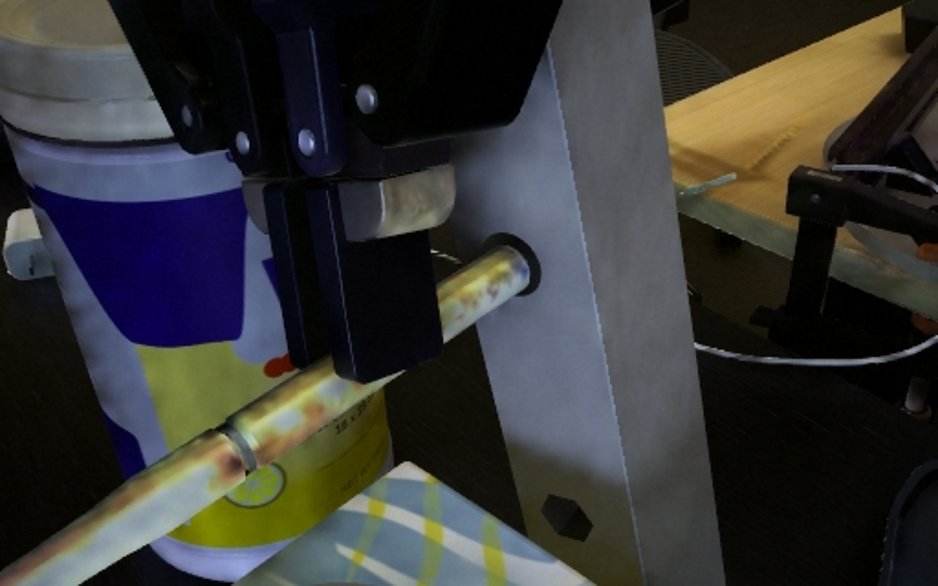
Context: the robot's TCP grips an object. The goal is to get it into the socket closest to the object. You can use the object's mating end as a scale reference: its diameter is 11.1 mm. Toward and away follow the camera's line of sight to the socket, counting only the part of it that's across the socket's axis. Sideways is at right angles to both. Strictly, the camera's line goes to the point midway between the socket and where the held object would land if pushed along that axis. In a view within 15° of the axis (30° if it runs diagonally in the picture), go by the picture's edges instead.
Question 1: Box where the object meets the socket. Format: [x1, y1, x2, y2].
[430, 190, 620, 380]
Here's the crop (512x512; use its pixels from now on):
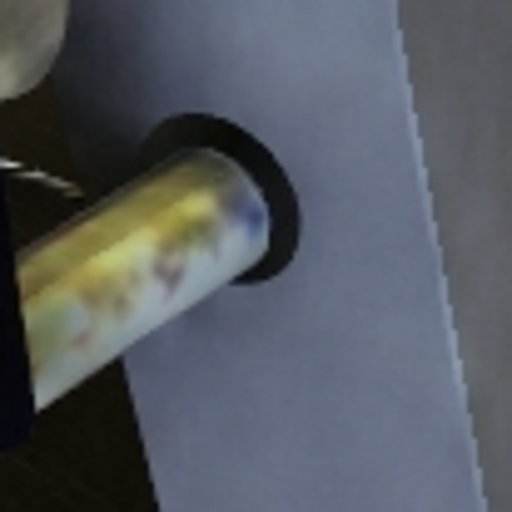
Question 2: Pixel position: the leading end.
[225, 202]
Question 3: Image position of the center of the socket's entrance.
[217, 199]
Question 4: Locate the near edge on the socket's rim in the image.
[272, 153]
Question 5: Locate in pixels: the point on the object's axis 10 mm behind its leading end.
[142, 256]
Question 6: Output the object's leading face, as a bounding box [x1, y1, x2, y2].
[174, 140, 277, 262]
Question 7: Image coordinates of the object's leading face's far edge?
[194, 229]
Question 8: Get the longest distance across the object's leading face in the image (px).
135
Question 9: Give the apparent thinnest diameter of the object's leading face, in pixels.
83
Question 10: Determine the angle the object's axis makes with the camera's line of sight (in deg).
52.0
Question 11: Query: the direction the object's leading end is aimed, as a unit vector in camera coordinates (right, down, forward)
[0.69, -0.45, 0.57]
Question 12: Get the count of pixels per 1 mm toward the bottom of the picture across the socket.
12.1
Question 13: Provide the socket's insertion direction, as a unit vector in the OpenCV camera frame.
[0.56, -0.47, 0.68]
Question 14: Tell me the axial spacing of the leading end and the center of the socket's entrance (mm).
1.1
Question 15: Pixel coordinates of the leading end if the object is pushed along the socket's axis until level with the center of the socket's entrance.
[232, 196]
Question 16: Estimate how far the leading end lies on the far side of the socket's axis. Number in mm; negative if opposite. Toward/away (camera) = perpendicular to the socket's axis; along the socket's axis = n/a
-1.6
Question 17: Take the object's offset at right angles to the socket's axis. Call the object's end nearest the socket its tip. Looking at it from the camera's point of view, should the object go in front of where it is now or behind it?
behind
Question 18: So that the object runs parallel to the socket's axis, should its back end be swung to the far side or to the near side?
near side
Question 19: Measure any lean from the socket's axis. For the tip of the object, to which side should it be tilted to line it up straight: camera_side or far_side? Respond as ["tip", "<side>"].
["tip", "far_side"]
